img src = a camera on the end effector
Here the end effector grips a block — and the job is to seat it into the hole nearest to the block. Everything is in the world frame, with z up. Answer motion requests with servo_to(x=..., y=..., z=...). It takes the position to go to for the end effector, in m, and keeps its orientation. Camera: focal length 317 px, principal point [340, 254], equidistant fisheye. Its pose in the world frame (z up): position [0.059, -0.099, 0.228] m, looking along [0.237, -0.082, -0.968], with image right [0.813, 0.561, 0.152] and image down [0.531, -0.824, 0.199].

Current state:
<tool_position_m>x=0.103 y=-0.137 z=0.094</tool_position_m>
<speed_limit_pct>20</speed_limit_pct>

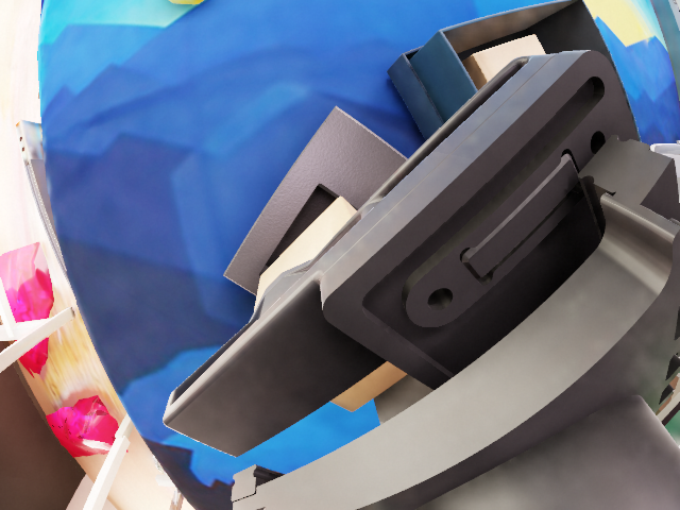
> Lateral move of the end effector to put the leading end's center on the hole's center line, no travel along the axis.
servo_to(x=0.100, y=-0.134, z=0.094)

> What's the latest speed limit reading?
20%
